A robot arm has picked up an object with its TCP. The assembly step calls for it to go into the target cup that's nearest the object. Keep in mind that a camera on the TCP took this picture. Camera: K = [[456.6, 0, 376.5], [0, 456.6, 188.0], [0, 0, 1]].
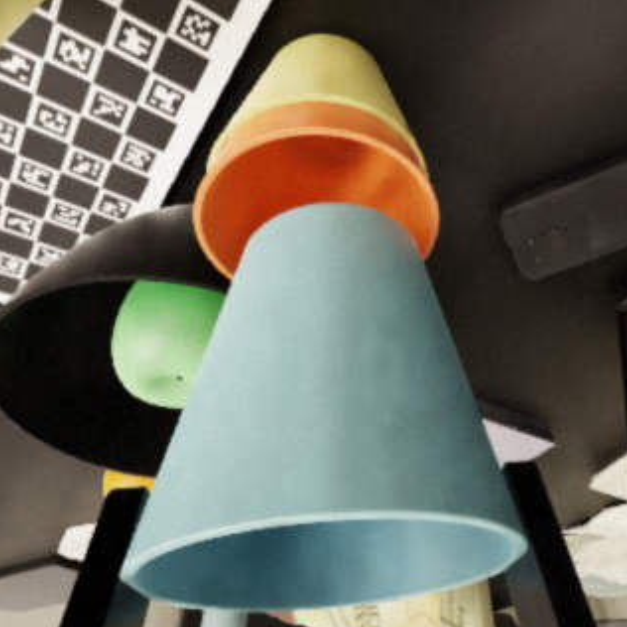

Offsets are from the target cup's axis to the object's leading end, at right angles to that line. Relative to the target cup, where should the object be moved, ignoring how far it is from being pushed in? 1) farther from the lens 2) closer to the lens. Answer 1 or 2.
2
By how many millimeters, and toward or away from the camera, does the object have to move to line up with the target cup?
11.1 mm toward the camera.
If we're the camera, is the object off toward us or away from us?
away from us
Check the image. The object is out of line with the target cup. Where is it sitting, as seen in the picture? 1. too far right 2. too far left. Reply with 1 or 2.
1
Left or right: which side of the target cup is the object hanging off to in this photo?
right
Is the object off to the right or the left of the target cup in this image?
The right
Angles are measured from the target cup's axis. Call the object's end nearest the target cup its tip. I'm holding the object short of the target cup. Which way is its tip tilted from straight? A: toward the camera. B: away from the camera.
A
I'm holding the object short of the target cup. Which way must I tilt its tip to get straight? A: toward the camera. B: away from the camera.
B
